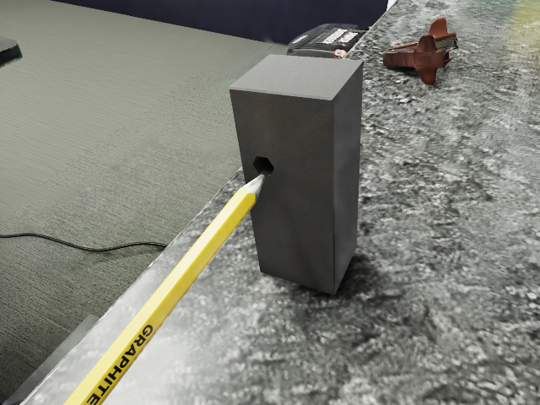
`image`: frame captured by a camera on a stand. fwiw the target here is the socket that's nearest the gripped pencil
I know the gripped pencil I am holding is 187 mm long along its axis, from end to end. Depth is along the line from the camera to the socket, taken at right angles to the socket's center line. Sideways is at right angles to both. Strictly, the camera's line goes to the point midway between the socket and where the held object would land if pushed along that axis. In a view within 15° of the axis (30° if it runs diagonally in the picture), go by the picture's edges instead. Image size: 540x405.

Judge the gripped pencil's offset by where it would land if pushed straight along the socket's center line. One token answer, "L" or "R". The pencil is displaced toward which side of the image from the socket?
R
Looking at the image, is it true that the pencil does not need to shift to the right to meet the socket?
Yes
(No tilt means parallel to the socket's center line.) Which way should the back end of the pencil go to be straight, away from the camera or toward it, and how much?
Toward the camera, 10 degrees.
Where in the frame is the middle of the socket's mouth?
(263, 166)
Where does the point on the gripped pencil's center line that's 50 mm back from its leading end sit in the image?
(172, 291)
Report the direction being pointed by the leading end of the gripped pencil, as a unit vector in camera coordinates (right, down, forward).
[0.50, -0.68, 0.53]
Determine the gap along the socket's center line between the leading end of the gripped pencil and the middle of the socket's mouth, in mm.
4.2 mm
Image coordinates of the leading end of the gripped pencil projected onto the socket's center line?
(257, 172)
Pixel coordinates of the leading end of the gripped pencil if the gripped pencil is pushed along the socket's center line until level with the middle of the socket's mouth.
(268, 169)
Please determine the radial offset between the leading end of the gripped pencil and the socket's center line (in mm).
2.3 mm
